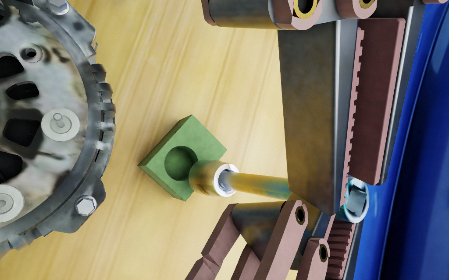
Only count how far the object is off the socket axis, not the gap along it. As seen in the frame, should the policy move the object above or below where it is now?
Above
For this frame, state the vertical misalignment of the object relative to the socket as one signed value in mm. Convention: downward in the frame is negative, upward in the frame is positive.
-11.2 mm
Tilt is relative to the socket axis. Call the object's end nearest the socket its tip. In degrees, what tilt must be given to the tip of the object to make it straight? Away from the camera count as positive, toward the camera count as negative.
+9.8°
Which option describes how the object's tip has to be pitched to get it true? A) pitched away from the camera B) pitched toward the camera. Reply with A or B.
A
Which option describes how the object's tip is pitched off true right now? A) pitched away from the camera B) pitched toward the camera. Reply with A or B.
B
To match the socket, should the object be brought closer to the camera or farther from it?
Closer
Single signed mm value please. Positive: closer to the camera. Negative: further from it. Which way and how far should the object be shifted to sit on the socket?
16.5
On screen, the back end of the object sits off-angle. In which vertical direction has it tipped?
Down
